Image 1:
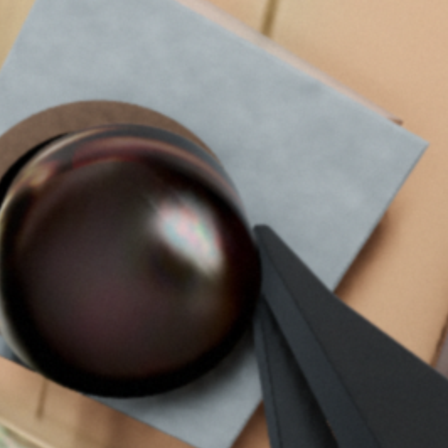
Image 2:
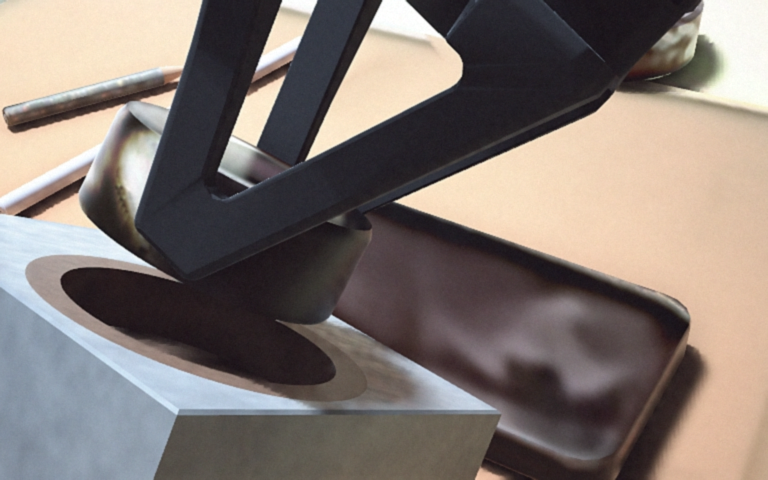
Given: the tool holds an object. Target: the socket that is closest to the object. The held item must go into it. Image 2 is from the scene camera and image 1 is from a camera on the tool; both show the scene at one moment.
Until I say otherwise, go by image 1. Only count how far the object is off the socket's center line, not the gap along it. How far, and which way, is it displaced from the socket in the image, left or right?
5.2 mm right
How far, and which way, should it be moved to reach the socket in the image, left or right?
5.2 mm left
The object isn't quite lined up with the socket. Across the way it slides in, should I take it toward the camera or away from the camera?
away
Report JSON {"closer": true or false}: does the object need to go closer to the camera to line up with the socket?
{"closer": false}
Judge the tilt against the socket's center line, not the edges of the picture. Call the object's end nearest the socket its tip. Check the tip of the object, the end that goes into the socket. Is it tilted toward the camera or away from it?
Toward the camera
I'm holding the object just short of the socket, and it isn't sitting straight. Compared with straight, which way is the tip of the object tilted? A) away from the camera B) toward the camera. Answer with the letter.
B
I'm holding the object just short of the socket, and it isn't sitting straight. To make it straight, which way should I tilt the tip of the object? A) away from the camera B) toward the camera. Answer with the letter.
A
